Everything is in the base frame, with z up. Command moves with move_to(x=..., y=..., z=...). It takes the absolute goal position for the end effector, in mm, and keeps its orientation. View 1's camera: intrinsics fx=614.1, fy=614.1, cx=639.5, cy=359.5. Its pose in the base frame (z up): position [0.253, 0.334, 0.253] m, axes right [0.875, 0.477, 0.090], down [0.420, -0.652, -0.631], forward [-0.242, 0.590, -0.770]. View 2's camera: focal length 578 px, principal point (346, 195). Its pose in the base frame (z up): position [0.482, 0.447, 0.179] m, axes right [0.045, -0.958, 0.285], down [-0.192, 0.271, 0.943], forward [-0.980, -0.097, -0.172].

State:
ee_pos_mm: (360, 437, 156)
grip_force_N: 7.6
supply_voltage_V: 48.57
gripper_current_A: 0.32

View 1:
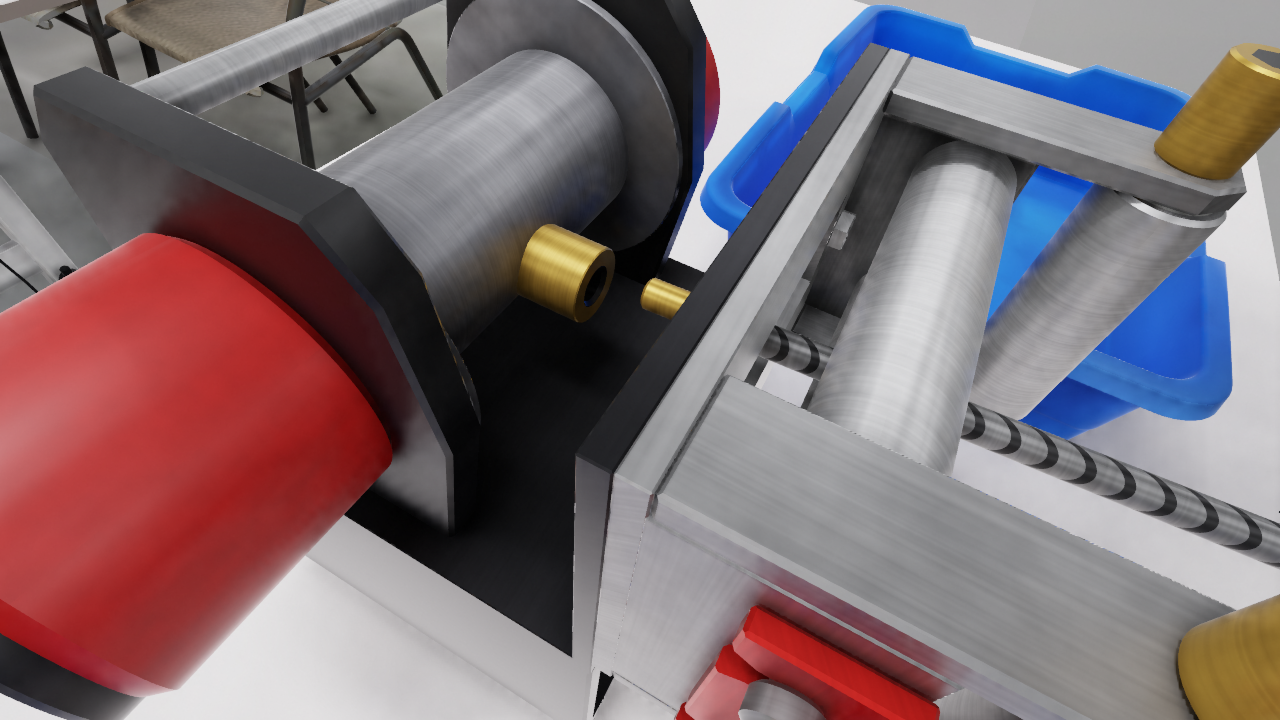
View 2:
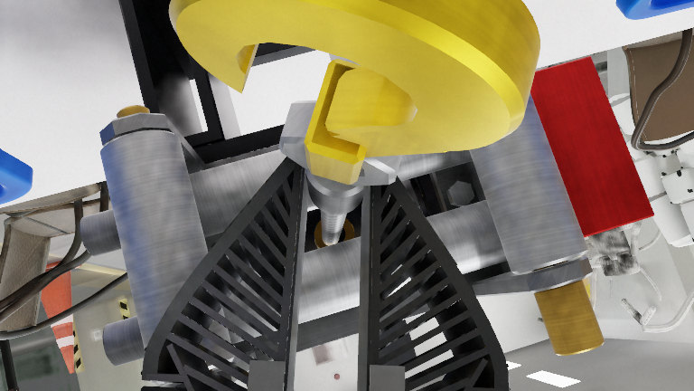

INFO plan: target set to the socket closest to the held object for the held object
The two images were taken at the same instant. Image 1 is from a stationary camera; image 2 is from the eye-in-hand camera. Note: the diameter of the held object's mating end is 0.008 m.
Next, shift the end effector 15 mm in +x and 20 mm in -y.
move_to(x=375, y=417, z=156)
